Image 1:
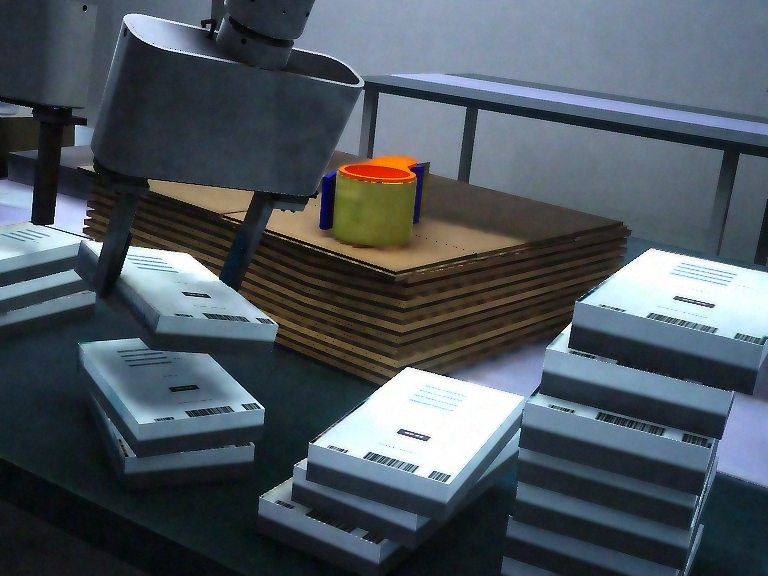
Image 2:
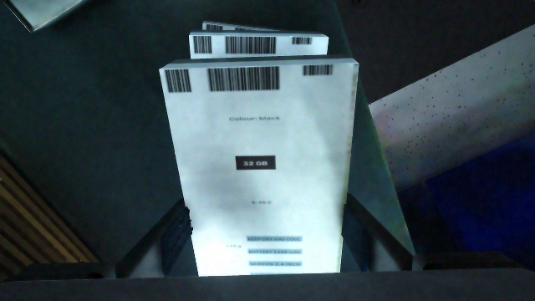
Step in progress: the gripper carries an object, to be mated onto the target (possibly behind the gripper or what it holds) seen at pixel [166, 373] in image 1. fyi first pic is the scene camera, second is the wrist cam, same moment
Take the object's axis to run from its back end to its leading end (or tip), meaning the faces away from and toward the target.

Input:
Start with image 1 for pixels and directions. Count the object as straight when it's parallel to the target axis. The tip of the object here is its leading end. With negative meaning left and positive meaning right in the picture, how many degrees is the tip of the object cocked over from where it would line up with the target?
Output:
-11°

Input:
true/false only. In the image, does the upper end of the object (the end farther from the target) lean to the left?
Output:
false

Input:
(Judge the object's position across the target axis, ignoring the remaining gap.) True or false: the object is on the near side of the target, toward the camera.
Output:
False
